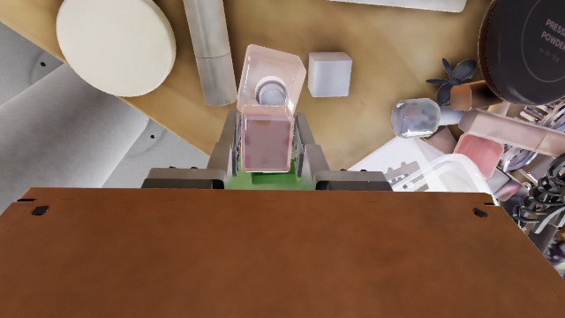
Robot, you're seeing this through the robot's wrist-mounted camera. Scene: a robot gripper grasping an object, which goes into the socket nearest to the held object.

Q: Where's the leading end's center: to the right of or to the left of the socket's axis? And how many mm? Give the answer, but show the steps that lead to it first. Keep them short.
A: Leading end at (264, 163), socket at (274, 171)
Gap along the axis ≈ 10.8 mm
Pushed straight in, it lands at (264, 178)
Its miss has a component of 9.6 px to the left
Scale that way ≈ 1.59 px/mm
Offset = 9.6 / 1.59 = 6.0 mm
Answer: 6.0 mm left
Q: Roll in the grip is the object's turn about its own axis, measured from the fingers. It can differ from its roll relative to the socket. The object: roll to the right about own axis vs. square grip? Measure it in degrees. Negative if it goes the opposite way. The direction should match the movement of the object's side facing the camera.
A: 3
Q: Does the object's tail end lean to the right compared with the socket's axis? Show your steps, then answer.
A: Leading end at (264, 163)
30 mm back along its center line: (267, 115)
If it were straight, that would be at (263, 118)
The difference has a component of 4.0 px to the right
At about 1.81 px/mm, that's 4.0 / 1.81 = 2.2 mm
Its tail end leans asin(2.2 / 30) = 4° that way, so its leading end points to the left
Answer: yes
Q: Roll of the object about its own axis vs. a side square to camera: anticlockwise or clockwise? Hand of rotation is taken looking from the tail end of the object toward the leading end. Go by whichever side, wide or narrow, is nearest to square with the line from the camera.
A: anticlockwise
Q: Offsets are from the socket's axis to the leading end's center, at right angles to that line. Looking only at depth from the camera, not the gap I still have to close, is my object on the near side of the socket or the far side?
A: It's on the near side.
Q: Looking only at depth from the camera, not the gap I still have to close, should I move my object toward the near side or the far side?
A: Toward the far side.
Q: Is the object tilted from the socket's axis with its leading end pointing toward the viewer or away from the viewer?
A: toward
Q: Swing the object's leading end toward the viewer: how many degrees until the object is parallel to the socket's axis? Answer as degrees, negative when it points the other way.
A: -7
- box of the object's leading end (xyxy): [240, 155, 290, 173]
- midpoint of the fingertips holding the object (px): (266, 124)
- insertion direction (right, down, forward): [0.00, 0.85, 0.53]
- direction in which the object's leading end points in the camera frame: [-0.07, 0.91, 0.42]
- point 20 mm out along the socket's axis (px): (274, 143)
